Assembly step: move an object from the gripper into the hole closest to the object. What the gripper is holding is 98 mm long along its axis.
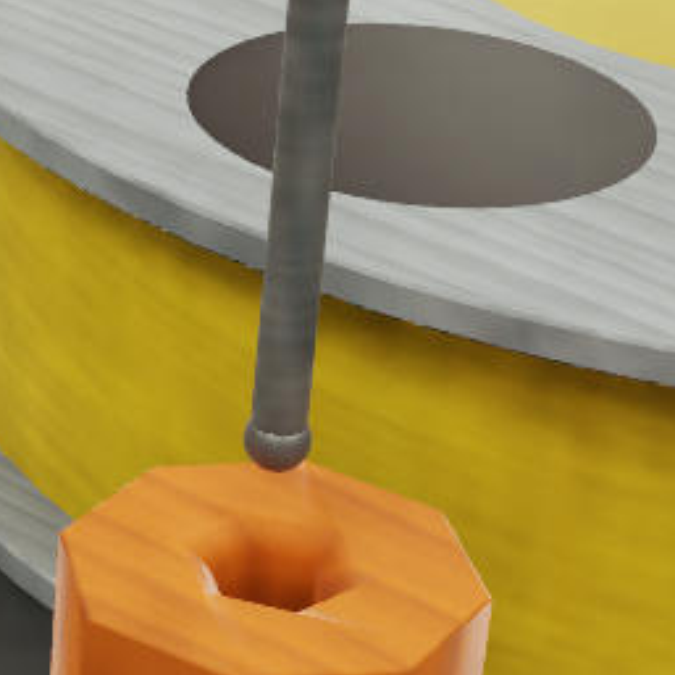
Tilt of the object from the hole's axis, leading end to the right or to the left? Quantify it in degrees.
0°

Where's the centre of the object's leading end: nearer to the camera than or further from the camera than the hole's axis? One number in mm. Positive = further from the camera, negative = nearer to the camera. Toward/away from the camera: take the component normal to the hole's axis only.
-1.5

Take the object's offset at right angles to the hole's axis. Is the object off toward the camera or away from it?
toward

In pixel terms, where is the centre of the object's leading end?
(275,468)

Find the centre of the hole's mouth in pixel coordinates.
(273,562)

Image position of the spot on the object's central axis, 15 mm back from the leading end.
(299,209)

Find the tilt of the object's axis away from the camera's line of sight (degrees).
61

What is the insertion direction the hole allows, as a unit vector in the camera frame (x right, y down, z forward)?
[-0.05, 0.89, 0.46]

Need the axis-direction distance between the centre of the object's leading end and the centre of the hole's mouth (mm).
6.6

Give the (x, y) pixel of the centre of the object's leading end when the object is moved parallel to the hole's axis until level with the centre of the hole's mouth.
(264,575)
